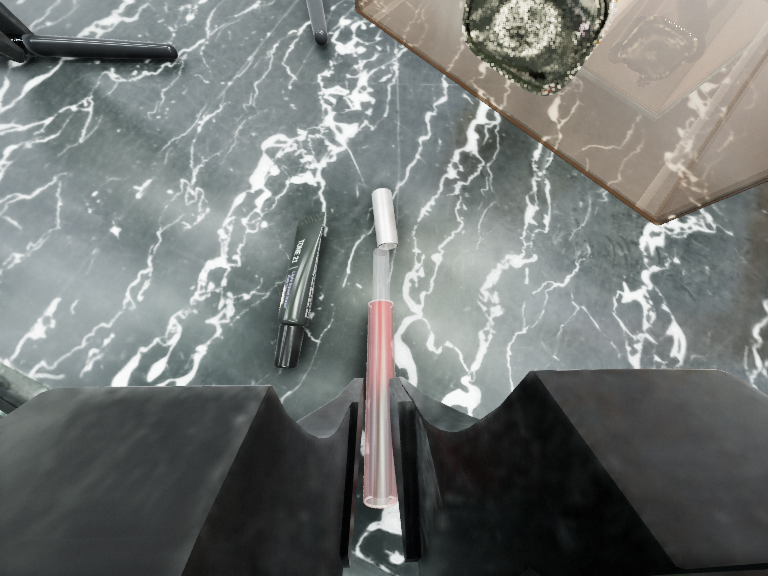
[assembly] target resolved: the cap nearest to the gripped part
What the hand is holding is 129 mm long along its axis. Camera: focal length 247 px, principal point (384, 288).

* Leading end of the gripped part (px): (381, 251)
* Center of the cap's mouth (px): (387, 246)
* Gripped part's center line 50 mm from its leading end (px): (380, 325)
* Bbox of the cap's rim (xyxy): [379, 243, 396, 249]
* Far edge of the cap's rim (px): (388, 249)
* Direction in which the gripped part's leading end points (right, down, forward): [0.00, -0.90, 0.43]
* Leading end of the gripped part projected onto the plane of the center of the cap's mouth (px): (380, 246)
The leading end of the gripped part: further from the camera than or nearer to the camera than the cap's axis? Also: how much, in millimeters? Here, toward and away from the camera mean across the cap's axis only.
Nearer, 1.9 mm
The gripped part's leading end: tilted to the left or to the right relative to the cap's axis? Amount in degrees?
Right, 5 deg
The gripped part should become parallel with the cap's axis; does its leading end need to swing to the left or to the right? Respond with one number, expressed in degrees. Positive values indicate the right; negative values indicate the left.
-5
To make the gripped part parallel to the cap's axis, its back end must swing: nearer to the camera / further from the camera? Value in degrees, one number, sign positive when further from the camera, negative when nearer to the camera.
14
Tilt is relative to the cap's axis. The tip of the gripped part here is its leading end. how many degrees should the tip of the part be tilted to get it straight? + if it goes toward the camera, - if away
+14°
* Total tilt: 15 deg
